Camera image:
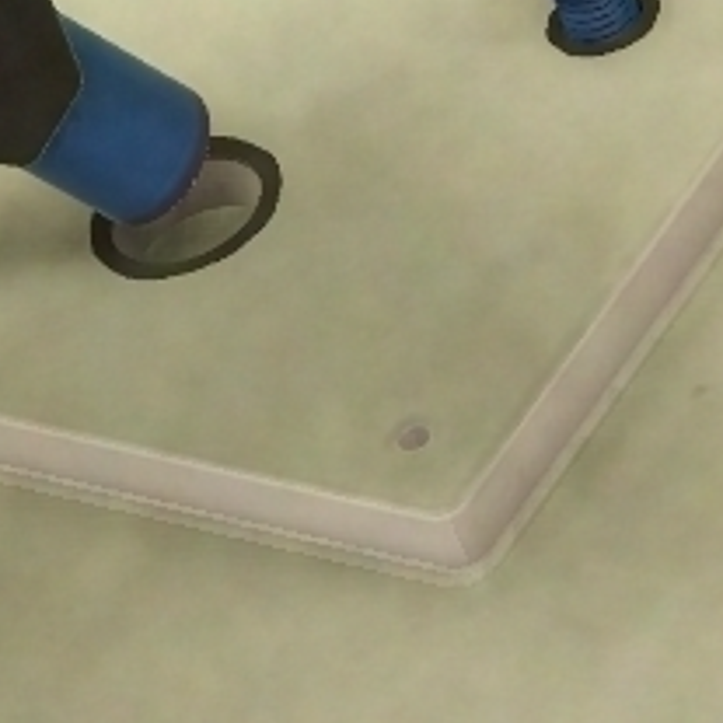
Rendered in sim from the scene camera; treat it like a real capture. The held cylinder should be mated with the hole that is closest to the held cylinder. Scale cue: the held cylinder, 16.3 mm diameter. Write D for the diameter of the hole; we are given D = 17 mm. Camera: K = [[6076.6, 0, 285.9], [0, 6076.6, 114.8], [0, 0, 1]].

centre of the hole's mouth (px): (185, 208)
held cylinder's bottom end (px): (157, 157)
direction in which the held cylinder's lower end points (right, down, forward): [0.67, 0.39, 0.63]
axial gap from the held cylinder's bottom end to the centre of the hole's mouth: 7.6 mm
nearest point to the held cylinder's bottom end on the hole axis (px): (162, 156)
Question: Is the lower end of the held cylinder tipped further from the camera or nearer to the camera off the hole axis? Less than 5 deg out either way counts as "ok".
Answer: further
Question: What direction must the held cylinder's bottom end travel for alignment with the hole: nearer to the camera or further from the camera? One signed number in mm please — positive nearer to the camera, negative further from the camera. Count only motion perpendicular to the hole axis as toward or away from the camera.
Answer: 0.2
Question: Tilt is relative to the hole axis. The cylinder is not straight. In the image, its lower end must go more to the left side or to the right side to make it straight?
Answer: left
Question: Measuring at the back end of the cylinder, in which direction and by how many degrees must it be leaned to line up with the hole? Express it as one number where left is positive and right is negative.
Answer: -27°
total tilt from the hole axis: 28 deg
